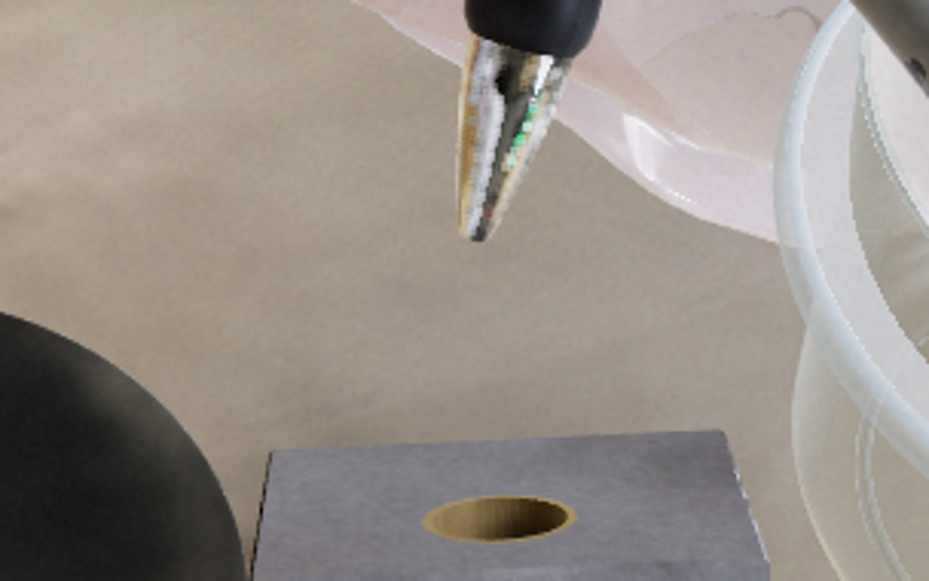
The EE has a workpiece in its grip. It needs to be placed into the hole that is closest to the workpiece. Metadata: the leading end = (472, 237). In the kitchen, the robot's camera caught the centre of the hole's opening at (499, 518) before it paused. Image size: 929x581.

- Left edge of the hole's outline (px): (431, 521)
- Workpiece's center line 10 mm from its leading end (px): (500, 130)
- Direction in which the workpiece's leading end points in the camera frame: [-0.25, 0.91, 0.33]
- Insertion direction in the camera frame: [0.04, 0.94, 0.33]
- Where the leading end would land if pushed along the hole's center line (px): (485, 509)
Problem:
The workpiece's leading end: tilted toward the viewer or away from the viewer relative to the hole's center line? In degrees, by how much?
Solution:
1° away
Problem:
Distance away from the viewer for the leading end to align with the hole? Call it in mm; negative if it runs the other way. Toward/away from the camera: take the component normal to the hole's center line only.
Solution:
-3.0
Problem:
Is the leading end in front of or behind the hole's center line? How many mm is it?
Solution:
3.0 mm behind
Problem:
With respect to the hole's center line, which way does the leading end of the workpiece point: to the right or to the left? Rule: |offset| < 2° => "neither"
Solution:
Left
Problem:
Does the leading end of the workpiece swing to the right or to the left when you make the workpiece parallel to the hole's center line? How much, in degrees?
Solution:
16° right
